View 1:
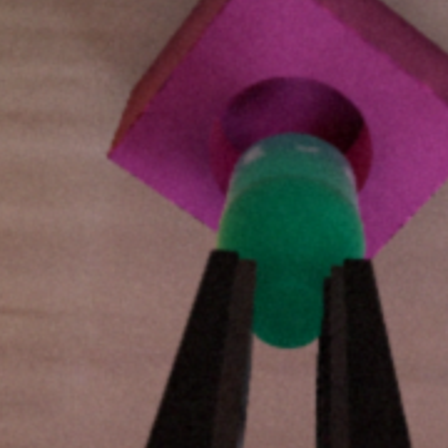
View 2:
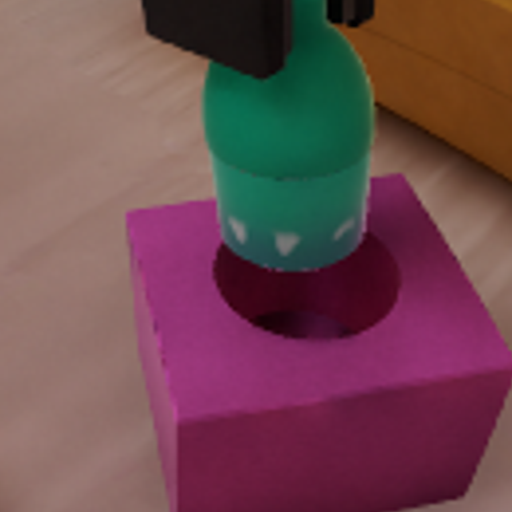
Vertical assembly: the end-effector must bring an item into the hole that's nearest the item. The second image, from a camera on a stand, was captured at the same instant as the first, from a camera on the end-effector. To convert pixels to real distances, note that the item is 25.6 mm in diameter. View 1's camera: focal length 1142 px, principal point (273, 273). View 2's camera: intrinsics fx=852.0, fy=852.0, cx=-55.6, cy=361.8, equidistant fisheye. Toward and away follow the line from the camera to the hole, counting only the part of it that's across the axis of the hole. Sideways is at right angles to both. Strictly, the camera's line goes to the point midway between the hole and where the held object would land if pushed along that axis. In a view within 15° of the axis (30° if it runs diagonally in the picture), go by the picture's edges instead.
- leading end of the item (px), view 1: (292, 187)
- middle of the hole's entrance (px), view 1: (290, 154)
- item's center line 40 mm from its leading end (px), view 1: (287, 314)
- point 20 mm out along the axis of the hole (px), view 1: (287, 201)
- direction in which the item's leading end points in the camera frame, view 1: [0.04, -0.57, 0.82]
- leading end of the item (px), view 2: (292, 227)
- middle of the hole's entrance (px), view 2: (307, 270)
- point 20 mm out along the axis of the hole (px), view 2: (315, 170)
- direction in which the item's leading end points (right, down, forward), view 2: [0.26, 0.71, 0.66]
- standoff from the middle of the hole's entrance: 7.8 mm
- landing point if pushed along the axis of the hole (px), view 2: (289, 264)
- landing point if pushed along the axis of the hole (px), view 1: (293, 169)
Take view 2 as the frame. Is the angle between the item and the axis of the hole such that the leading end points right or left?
right
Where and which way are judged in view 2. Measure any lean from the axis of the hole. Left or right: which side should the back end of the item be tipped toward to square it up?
Right
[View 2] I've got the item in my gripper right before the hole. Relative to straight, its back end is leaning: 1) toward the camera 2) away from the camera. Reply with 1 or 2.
2
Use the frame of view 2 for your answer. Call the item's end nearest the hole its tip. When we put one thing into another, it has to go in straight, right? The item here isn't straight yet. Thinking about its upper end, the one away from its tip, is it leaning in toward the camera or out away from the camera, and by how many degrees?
Out away from the camera, 3 degrees.
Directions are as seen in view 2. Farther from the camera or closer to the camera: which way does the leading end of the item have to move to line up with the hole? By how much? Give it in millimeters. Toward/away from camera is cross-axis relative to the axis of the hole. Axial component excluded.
closer, 1.1 mm
